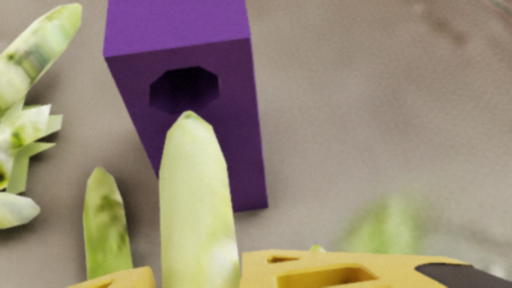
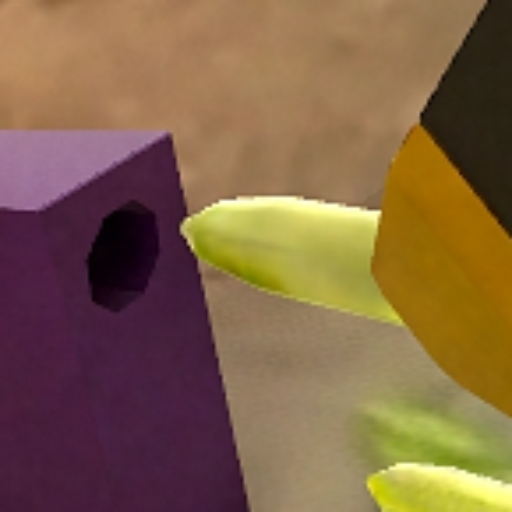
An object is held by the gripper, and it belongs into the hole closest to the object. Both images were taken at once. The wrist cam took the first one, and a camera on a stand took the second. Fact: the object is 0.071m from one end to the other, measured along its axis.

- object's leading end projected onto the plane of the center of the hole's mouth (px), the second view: (123, 220)
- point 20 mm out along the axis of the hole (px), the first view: (187, 163)
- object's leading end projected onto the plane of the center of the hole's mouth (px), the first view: (186, 74)
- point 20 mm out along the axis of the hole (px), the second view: (239, 269)
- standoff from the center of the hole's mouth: 11 mm
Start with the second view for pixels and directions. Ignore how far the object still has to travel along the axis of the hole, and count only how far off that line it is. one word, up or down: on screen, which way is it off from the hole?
up
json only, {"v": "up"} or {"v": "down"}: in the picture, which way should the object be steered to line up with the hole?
{"v": "down"}
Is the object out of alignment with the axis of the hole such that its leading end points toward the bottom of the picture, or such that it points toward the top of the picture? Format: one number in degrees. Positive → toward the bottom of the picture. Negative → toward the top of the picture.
-6
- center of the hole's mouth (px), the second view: (124, 256)
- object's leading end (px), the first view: (187, 113)
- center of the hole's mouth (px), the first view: (184, 91)
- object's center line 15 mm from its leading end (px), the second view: (280, 245)
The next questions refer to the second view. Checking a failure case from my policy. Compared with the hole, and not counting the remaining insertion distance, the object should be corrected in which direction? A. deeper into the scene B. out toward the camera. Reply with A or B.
A
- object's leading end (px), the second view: (184, 225)
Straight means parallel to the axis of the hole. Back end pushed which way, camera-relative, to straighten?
Toward the camera.
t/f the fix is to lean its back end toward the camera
true
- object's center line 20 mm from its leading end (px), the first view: (194, 201)
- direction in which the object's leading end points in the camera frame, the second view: [-0.76, -0.19, 0.62]
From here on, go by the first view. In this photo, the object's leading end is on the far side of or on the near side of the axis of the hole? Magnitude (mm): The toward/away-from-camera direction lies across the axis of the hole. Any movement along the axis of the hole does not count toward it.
5 mm to the near side
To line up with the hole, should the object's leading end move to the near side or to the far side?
far side
